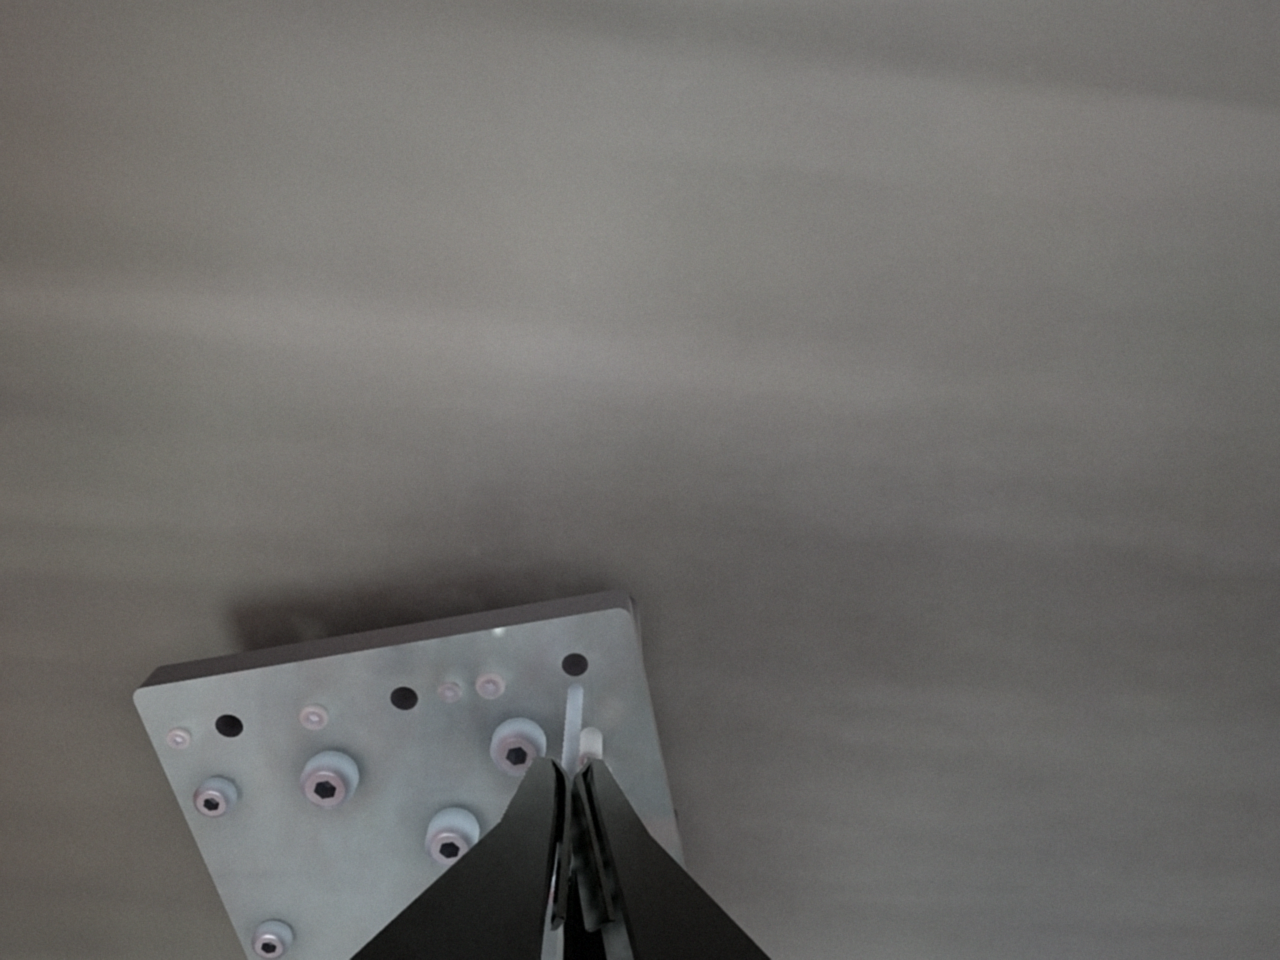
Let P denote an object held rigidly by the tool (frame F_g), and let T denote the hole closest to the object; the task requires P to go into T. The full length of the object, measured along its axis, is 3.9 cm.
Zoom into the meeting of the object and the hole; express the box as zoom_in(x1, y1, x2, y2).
zoom_in(480, 600, 640, 760)
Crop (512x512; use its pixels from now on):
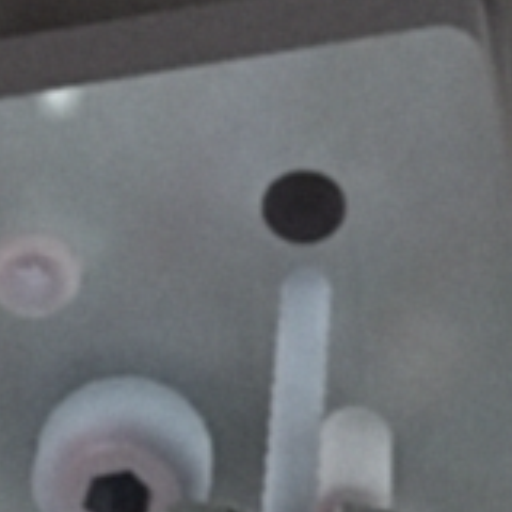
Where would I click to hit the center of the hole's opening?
(304, 207)
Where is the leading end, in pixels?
(306, 284)
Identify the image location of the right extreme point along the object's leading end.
(331, 285)
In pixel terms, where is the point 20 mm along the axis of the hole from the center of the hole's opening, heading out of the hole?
(295, 375)
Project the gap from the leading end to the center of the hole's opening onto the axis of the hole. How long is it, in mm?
2 mm
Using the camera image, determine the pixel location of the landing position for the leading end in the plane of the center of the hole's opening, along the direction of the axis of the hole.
(307, 266)
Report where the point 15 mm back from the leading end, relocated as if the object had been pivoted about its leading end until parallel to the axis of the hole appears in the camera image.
(299, 413)
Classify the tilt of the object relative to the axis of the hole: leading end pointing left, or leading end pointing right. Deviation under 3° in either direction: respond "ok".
ok
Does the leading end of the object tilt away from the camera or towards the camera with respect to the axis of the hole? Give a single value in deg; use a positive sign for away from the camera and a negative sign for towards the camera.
-0.5
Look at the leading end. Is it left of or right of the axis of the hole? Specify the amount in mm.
0 mm
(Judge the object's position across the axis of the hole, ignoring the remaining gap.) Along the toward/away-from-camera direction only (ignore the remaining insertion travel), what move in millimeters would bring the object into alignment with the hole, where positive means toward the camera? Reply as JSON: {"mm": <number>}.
{"mm": 5}
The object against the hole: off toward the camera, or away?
away
